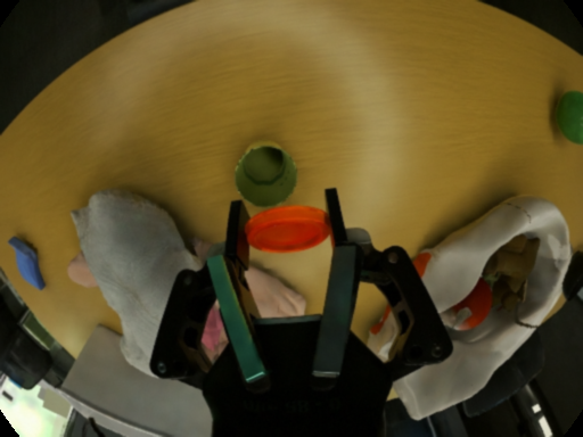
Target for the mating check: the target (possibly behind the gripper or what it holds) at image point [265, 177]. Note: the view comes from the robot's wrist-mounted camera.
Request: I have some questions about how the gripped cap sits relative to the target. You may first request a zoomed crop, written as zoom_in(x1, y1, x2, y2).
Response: zoom_in(180, 80, 400, 300)
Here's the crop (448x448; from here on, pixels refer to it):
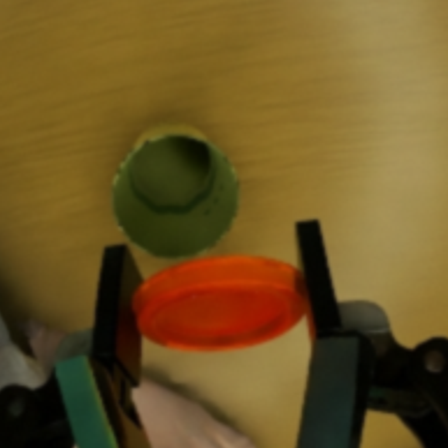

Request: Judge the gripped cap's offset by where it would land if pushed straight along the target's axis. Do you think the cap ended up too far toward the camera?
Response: No

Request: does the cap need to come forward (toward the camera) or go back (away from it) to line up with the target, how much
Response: forward, 19.3 mm

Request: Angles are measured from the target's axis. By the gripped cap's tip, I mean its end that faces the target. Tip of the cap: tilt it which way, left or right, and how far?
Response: 4° to the right

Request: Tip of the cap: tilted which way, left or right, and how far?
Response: 4° to the left

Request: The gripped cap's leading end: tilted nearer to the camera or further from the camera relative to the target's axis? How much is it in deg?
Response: 35° nearer

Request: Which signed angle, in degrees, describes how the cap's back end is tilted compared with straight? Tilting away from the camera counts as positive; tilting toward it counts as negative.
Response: +35°

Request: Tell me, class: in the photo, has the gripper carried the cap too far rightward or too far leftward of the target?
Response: It has carried it too far rightward.

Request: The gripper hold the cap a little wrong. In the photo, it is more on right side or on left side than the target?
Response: Right side

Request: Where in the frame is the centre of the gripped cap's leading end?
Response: (220, 299)

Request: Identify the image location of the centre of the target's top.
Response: (175, 199)

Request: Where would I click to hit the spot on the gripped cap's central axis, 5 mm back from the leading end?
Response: (222, 315)

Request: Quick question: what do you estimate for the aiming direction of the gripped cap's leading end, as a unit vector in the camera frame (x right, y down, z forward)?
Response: [-0.10, -0.88, 0.46]

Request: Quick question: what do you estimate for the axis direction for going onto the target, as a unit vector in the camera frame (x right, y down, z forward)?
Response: [-0.05, -0.46, 0.88]

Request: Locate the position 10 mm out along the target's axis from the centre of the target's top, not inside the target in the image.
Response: (173, 208)

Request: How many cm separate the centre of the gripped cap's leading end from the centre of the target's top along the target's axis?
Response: Unclear from this far: about 2.20 to 4.00 cm. A closer look would help.

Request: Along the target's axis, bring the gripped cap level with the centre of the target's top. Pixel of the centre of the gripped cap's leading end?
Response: (216, 250)
